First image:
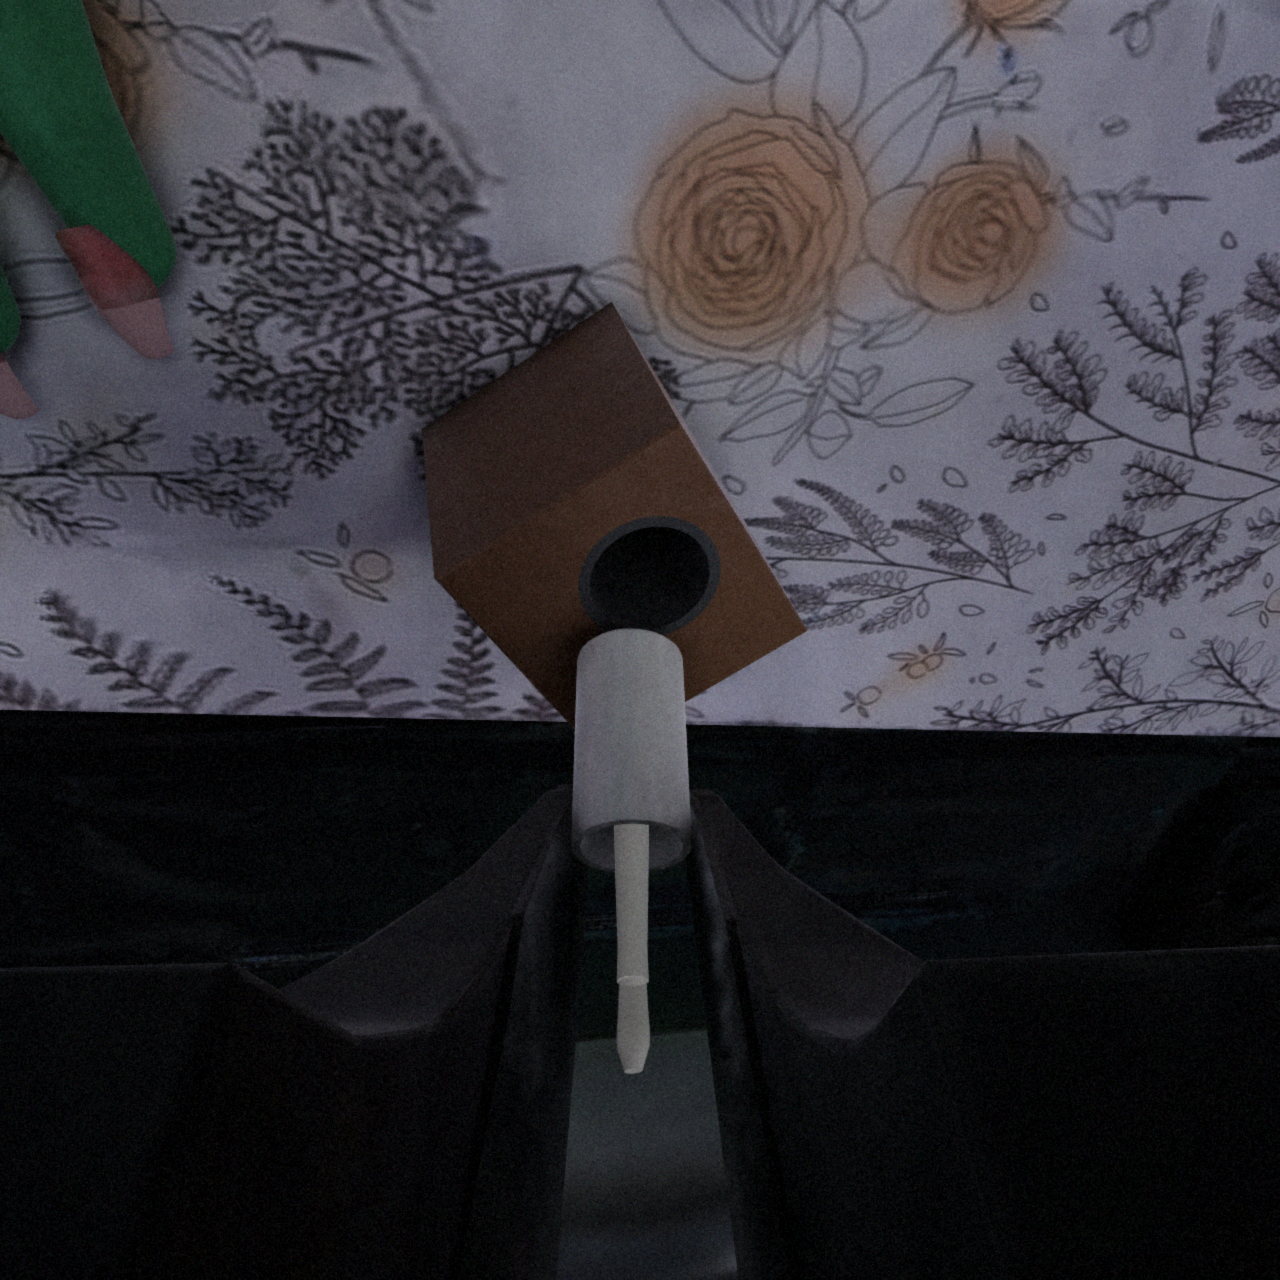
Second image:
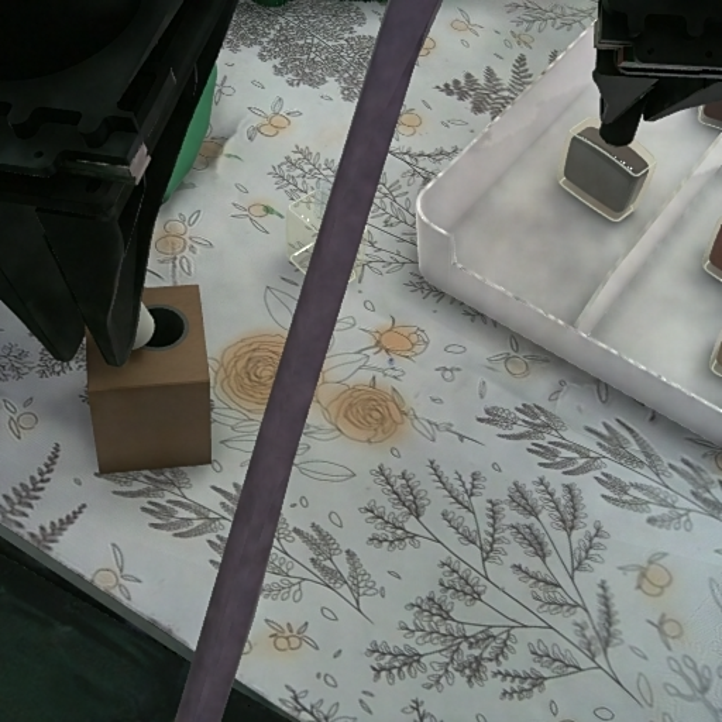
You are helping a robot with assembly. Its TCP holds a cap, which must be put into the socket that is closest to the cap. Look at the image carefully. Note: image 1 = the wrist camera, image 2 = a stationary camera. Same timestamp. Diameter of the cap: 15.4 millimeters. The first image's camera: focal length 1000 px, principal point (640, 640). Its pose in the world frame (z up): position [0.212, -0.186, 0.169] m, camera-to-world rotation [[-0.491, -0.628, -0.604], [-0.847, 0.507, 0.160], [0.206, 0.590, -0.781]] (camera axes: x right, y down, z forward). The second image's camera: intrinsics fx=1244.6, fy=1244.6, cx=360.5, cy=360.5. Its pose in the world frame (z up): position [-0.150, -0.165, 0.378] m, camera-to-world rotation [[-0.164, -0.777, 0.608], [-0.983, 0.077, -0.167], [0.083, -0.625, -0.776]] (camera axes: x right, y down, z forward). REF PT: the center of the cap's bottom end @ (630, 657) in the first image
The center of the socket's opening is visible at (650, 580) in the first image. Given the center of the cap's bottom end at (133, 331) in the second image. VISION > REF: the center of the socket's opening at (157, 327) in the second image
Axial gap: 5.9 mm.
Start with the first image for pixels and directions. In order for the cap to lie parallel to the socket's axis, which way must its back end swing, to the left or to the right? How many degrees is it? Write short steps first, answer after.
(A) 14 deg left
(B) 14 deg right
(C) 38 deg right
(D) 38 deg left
Leading end at (630, 657)
50 mm back along its center line: (632, 1003)
If it were straight, that would be at (722, 938)
The difference has a component of 111.8 px to the left
At about 8.96 px/mm, that's 111.8 / 8.96 = 12.5 mm
Its back end leans asin(12.5 / 50) = 14° that way, so its leading end points to the right
So: B

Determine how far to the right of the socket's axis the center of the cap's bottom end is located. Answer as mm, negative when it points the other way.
-6.6

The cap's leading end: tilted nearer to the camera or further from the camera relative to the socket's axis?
nearer

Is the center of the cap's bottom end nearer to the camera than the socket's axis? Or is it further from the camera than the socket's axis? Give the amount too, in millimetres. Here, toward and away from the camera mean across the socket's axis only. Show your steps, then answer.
The first image: leading end at (630, 657), socket at (650, 580)
The second image: leading end at (133, 331), socket at (157, 327)
Let g be the gap along the axis, d the offset away from the first image's camera, and s the offset to the right in the first image
s ≈ -6.6 mm
In the first image it looks 9.5 mm out along the axis: 0.58 g + 0.81 d + 0.03 s = 9.5
In the second image it looks -0.7 mm out along the axis: 0.65 g - 0.74 d - 0.18 s = -0.7
Solving: g = 5.9 mm, d = 7.7 mm
So: 7.7 mm further
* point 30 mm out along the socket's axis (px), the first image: (702, 712)
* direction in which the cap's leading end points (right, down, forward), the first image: [-0.01, -0.79, 0.62]
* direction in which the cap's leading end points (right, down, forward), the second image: [0.19, 0.47, 0.86]
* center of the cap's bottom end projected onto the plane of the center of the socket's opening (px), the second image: (134, 342)
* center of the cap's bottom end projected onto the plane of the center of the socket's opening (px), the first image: (622, 634)

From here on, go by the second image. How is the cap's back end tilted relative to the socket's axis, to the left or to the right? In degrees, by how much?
17 deg left

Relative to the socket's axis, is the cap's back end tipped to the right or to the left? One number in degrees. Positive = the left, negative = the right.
+17

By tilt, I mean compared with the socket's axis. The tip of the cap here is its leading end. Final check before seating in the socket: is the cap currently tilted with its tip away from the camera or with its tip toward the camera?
It is tilted with its tip 8° away from the camera.
